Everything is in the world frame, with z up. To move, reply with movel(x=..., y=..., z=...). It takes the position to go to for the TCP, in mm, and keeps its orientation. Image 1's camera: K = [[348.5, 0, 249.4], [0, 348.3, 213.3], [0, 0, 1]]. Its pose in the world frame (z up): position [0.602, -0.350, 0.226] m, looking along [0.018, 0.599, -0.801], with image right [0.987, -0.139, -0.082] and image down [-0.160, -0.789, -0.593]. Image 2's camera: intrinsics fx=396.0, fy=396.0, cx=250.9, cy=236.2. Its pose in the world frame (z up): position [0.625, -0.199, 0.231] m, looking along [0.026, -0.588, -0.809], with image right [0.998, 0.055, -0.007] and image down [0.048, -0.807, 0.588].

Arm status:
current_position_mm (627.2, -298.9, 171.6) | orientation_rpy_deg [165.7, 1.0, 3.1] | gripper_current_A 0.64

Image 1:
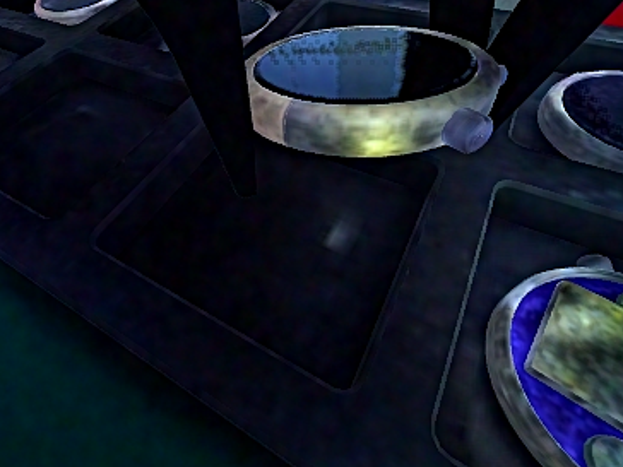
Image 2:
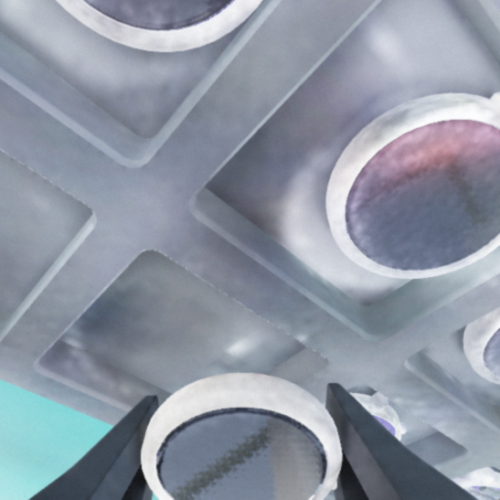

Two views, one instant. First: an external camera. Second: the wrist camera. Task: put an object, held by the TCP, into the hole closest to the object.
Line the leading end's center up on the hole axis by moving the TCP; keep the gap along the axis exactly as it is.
movel(x=609.5, y=-302.4, z=171.6)
